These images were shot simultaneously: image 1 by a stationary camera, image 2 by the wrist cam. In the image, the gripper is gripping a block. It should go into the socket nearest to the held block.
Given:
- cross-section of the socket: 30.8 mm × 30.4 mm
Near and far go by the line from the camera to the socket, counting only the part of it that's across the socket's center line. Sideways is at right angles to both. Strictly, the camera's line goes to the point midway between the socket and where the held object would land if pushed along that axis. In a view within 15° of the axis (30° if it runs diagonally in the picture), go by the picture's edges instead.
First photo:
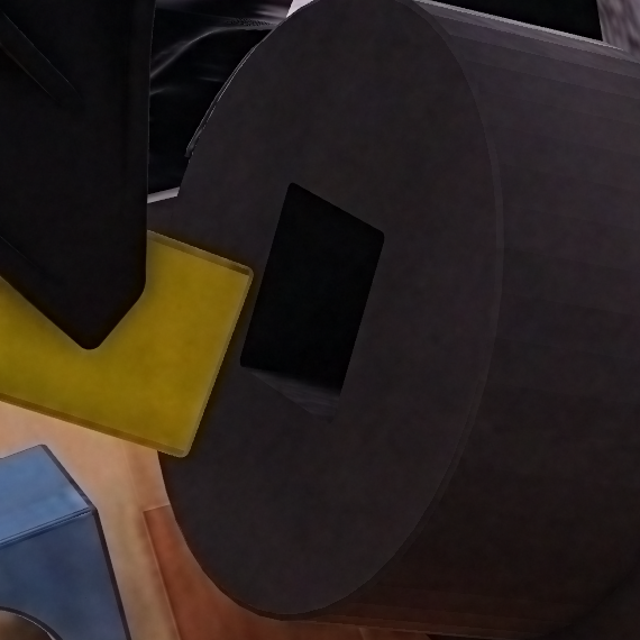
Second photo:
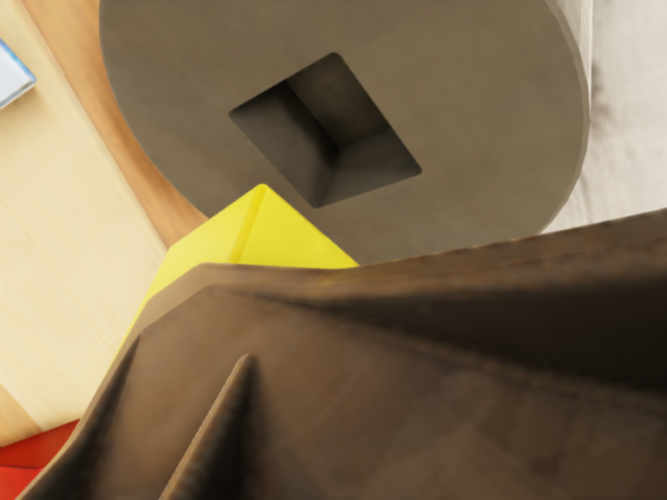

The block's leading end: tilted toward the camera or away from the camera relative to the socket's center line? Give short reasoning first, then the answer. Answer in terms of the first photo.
If it were straight, the block would be seen about 60° from end-on
It's seen about 58° from end-on
Its back end leans 60 - 58 = 2° toward the camera, so its leading end points away from the camera
Answer: away
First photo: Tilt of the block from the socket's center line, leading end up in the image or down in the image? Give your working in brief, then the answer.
Leading end at (174, 345)
20 mm back along its center line: (63, 307)
If it were straight, that would be at (55, 327)
The difference has a component of 21.4 px up in the image
At about 6.91 px/mm, that's 21.4 / 6.91 = 3.1 mm
Its back end leans asin(3.1 / 20) = 9° that way, so its leading end points down in the image
Answer: down
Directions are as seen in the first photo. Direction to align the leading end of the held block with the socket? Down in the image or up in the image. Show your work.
Leading end at (174, 345), socket at (310, 301)
Gap along the axis ≈ 24.7 mm
Pushed straight in, it lands at (313, 365)
Its miss has a component of 63.1 px down in the image
Scale that way ≈ 6.5 px/mm
Offset = 63.1 / 6.5 = 9.7 mm
Answer: up
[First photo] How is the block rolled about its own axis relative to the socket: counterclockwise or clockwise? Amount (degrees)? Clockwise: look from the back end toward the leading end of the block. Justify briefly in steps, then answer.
Across its leading end, its midline runs from (140, 438) to (208, 252)
Matched to the socket, that would run from (135, 435) to (213, 254)
So it's rolled about 6° counterclockwise
Answer: 6° counterclockwise
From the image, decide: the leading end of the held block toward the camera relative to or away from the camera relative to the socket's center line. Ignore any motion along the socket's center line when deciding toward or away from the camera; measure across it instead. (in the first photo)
toward
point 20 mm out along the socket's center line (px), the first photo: (198, 283)
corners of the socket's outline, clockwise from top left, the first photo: (289, 180), (386, 233), (331, 426), (238, 364)
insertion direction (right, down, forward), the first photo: [0.79, 0.13, 0.60]
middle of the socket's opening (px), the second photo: (323, 142)
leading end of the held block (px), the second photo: (270, 260)
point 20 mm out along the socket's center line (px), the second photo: (289, 212)
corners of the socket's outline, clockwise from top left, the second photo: (225, 113), (336, 49), (424, 172), (314, 209)
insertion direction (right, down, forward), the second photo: [0.30, -0.76, 0.58]
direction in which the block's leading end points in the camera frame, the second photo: [0.16, -0.73, 0.67]
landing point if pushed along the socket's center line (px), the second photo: (311, 174)
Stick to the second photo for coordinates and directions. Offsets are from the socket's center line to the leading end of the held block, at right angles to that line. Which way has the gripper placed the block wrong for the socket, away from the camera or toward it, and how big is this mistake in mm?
Away from the camera, 10.5 mm.
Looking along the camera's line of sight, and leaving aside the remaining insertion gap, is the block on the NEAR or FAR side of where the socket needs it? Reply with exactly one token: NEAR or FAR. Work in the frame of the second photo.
FAR
